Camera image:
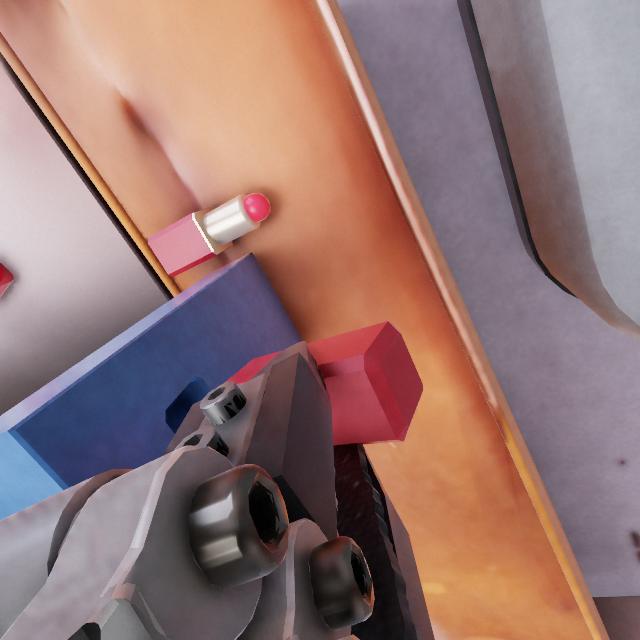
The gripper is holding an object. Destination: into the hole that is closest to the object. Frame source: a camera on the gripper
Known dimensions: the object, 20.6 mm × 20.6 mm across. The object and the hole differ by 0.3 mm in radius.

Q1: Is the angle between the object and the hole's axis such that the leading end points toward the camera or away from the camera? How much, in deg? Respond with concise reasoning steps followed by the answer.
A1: If it were straight, the object would be seen about 56° from end-on
It's seen about 43° from end-on
Its rear end leans 56 - 43 = 13° toward the camera, so its leading end points away from the camera
Answer: away, 13 deg
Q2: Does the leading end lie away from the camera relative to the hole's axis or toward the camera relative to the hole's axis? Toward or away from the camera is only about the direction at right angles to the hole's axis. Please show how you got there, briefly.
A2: Leading end at [253, 403], hole at [201, 419]
Gap along the axis ≈ 20.2 mm
Pushed straight in, it lands at [199, 420]
Its miss has a component of 1.7 px toward the camera
Scale that way ≈ 2.37 px/mm
Offset = 1.7 / 2.37 = 0.7 mm
Answer: toward
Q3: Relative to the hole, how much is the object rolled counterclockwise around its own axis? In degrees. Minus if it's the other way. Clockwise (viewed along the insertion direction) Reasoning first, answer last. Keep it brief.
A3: Across its leading end, its midline runs from [236, 372] to [270, 433]
Matched to the hole, that would run from [234, 375] to [272, 430]
So it's rolled about 7° clockwise
Answer: -7
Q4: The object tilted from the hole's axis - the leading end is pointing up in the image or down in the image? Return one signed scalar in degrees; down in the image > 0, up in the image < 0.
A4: -5
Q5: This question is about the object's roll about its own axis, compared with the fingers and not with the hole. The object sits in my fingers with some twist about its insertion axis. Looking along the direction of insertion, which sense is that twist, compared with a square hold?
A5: Clockwise
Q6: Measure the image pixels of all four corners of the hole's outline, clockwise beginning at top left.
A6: [198, 372], [233, 422], [203, 471], [160, 415]
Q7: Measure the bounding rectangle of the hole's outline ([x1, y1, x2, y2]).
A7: [160, 372, 233, 471]
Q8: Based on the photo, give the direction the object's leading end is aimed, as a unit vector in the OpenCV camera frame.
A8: [-0.79, 0.25, 0.56]
